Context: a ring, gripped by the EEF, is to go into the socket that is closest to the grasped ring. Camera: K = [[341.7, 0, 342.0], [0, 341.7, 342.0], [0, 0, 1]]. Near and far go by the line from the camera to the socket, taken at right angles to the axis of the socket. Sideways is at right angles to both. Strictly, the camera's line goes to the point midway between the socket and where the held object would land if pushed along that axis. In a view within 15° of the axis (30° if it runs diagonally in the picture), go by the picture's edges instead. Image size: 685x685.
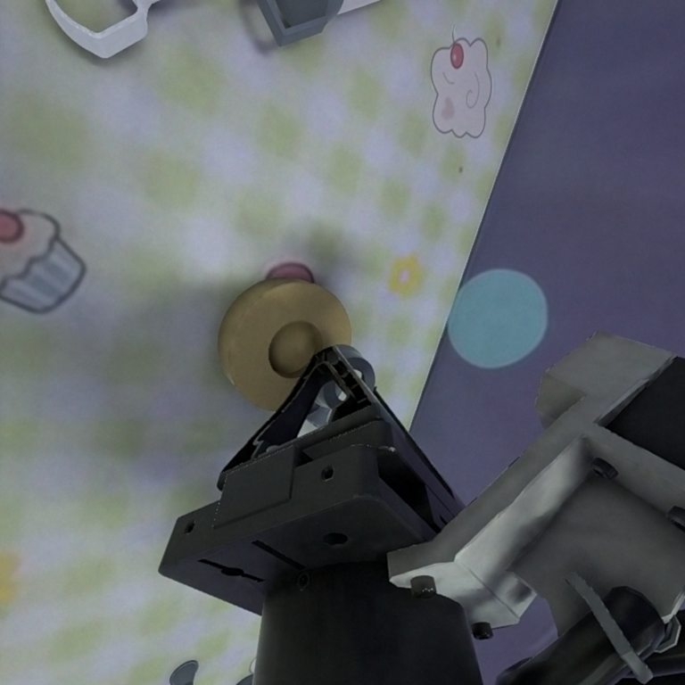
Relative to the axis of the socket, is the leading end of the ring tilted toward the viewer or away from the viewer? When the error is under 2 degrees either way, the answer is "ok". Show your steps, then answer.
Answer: If it were straight, the ring would be seen about 41° from end-on
It's seen about 35° from end-on
Its back end leans 41 - 35 = 6° toward the viewer, so its leading end points away from the viewer
Answer: away
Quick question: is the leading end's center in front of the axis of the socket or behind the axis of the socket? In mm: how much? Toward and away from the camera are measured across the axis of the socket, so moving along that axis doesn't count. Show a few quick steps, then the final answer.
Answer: Leading end at (336, 376), socket at (297, 350)
Gap along the axis ≈ 36.2 mm
Pushed straight in, it lands at (305, 355)
Its miss has a component of 9.5 px away from the viewer
Scale that way ≈ 1.34 px/mm
Offset = 9.5 / 1.34 = 7.1 mm
Answer: behind, 7.1 mm
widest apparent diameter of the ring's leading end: 66 px
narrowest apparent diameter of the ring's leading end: 54 px
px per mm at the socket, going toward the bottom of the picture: 1.6
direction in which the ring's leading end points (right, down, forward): [-0.48, -0.25, 0.84]
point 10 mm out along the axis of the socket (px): (304, 355)
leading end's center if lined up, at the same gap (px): (328, 370)
